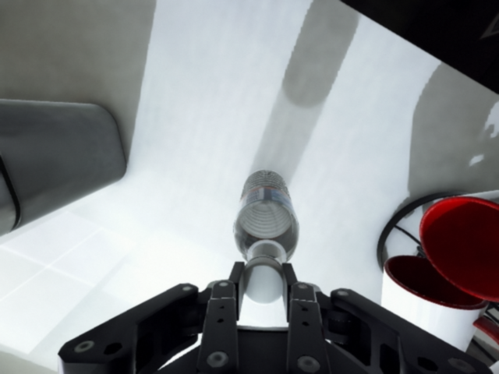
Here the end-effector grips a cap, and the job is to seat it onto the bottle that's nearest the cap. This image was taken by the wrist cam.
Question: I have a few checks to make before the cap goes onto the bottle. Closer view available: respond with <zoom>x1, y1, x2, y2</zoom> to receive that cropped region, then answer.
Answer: <zoom>220, 200, 320, 300</zoom>
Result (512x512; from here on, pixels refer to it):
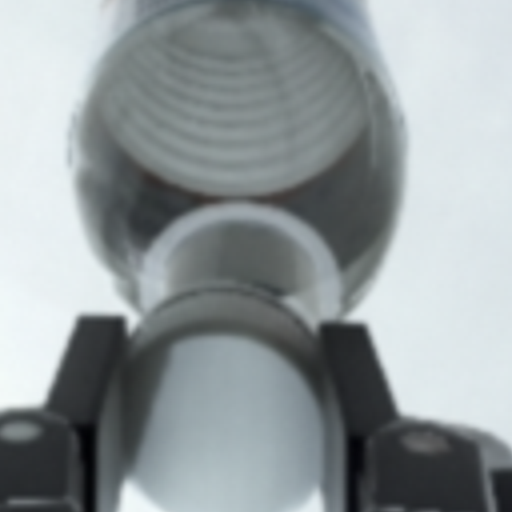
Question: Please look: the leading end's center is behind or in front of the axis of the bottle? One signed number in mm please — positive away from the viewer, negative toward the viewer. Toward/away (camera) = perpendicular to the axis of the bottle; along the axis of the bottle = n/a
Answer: +0.7
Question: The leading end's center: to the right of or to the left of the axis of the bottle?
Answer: left
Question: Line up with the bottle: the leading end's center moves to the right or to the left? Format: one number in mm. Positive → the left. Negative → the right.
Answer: -2.5
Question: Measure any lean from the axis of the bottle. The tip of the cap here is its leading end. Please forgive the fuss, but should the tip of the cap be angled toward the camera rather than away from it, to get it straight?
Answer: Yes
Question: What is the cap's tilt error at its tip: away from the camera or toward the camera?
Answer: The tip is off by 15° away from the camera.
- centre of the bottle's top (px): (239, 295)
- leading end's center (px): (223, 385)
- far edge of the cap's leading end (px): (224, 489)
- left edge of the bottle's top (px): (138, 294)
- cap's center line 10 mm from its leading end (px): (221, 416)
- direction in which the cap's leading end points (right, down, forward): [0.09, -0.05, 1.00]
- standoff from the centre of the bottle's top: 20.5 mm
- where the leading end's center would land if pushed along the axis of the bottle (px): (224, 298)
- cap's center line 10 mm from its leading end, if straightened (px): (223, 434)
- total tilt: 15°
